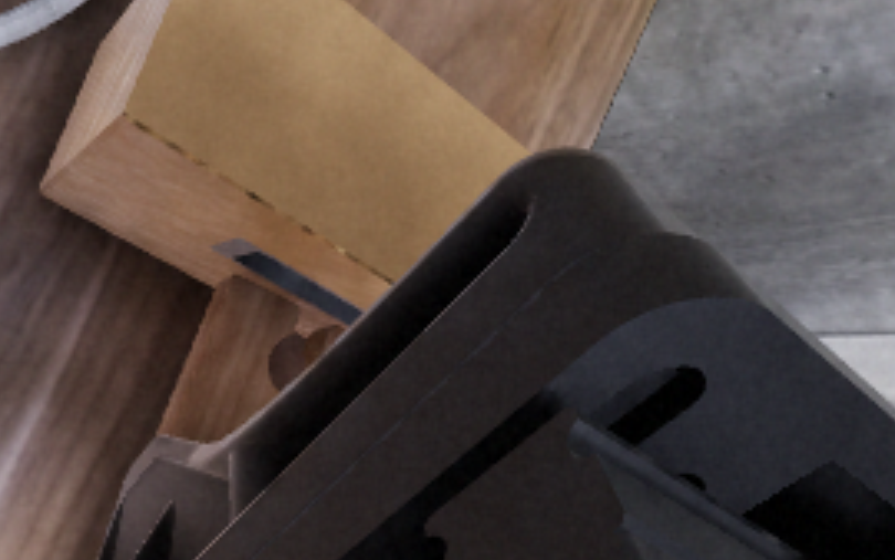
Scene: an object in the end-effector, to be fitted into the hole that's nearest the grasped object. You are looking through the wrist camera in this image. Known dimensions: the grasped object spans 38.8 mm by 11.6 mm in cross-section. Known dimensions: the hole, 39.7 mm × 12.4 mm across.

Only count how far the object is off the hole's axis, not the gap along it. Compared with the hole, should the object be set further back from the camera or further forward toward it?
Further forward
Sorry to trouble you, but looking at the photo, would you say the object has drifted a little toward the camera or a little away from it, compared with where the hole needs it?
away
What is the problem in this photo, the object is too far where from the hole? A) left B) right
A
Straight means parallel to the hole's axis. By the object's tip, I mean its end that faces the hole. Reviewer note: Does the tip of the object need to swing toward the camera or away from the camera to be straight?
The tip needs to swing 2° toward the camera.
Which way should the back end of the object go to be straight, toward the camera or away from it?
Away from the camera, by 2°.
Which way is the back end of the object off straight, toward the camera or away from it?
Toward the camera, by 2°.
